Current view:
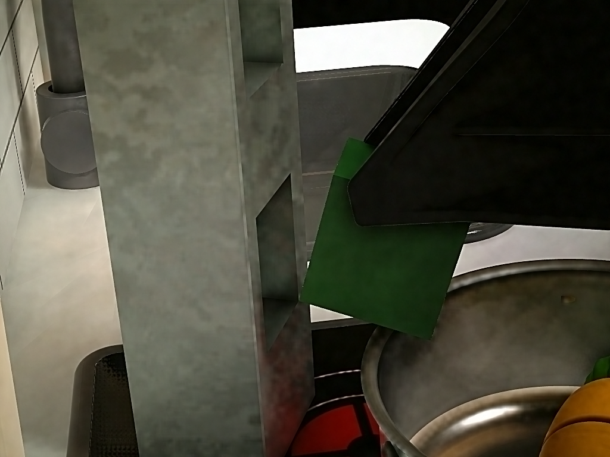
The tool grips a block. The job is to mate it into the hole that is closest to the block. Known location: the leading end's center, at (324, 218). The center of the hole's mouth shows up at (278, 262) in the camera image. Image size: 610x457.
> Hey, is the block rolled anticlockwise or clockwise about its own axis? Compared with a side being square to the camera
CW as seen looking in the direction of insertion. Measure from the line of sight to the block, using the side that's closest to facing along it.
Anticlockwise
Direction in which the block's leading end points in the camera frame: [-0.96, -0.28, 0.06]
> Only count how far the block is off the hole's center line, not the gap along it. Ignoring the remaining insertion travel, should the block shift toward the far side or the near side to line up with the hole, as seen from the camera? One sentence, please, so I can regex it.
It should shift toward the far side.
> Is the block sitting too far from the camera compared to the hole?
No
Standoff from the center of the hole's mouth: 17 mm
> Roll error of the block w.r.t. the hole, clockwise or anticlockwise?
Clockwise
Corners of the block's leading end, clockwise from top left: (348, 137), (315, 256), (298, 301), (333, 174)
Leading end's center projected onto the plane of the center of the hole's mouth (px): (263, 213)
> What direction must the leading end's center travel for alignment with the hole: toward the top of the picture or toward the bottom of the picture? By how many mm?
14 mm down
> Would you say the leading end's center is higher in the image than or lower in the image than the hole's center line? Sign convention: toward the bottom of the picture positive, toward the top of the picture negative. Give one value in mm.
-14
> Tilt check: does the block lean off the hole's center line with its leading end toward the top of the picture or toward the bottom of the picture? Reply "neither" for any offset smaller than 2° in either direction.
Up
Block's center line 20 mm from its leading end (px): (394, 239)
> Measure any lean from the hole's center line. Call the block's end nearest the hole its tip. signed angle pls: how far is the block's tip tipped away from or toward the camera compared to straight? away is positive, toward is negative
-13.1°
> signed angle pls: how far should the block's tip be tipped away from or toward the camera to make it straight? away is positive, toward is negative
+13.1°
